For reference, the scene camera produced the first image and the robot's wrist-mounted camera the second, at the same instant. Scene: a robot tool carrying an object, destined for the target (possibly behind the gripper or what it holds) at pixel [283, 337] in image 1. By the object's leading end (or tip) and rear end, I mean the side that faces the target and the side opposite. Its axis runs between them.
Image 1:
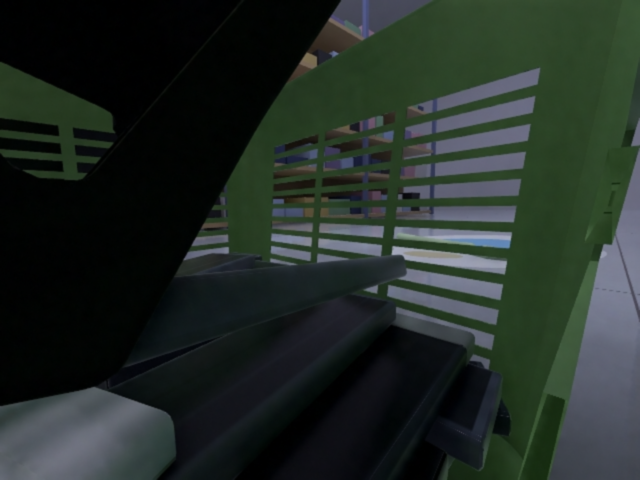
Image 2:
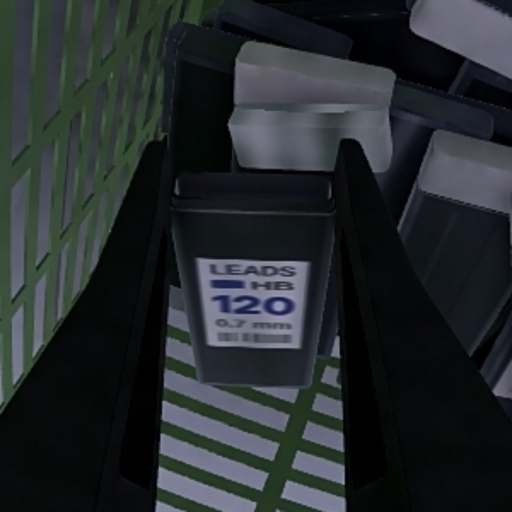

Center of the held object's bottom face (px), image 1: (292, 300)
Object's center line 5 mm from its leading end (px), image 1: (289, 280)
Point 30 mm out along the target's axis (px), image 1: (279, 228)
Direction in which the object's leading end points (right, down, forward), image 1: [0.14, 0.98, -0.11]
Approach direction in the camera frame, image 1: [0.02, 0.99, 0.13]
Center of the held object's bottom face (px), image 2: (255, 286)
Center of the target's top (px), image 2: (288, 257)
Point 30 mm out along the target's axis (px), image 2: (255, 358)
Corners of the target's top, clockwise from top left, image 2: (230, 110), (382, 143), (329, 362), (222, 334)
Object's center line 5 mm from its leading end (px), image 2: (254, 304)
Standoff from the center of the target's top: 12 mm
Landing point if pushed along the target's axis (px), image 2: (268, 248)
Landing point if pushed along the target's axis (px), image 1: (293, 345)
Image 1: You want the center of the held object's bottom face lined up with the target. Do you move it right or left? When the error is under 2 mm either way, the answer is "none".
Left
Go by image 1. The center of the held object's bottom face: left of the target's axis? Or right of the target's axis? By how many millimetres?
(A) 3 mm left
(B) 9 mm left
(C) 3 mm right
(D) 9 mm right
C
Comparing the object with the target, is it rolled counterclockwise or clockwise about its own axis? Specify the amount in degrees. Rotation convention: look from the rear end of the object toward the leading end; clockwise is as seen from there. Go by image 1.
2° counterclockwise
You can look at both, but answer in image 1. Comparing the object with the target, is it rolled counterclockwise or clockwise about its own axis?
Counterclockwise
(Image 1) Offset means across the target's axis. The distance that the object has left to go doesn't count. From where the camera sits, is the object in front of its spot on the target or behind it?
in front
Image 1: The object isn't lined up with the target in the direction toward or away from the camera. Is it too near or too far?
Too near
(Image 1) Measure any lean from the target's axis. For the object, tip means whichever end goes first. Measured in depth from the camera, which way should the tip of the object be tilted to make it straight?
Away from the camera
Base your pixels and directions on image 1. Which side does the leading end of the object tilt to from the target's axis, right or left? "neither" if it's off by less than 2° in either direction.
Right
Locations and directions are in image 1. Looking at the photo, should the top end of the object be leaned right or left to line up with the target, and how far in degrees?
Right, 5°
